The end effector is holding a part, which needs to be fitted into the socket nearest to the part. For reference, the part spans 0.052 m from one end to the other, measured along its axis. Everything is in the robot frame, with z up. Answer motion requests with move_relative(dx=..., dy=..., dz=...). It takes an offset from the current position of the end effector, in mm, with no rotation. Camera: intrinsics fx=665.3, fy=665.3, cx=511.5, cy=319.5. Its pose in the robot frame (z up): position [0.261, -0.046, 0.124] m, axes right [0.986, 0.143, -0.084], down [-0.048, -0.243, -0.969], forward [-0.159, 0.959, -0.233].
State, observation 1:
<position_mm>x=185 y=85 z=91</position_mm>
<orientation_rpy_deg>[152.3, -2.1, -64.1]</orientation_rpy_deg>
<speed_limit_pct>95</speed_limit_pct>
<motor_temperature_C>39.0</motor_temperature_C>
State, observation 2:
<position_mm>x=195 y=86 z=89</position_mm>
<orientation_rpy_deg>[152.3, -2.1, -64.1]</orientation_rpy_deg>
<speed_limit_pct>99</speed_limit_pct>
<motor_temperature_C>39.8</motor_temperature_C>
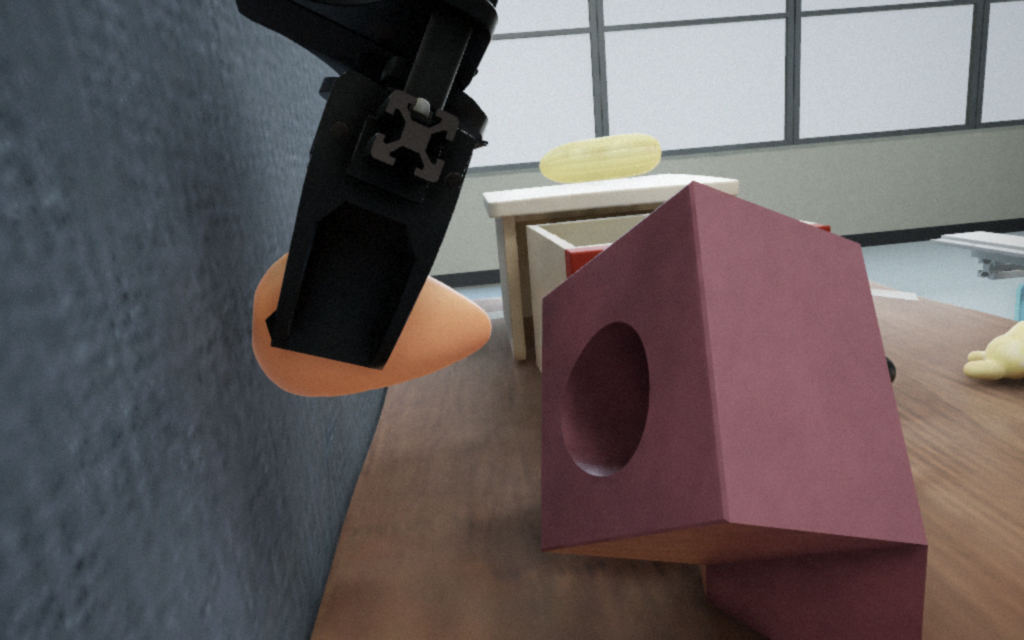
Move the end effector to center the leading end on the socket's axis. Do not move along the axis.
move_relative(dx=6, dy=-17, dz=-7)
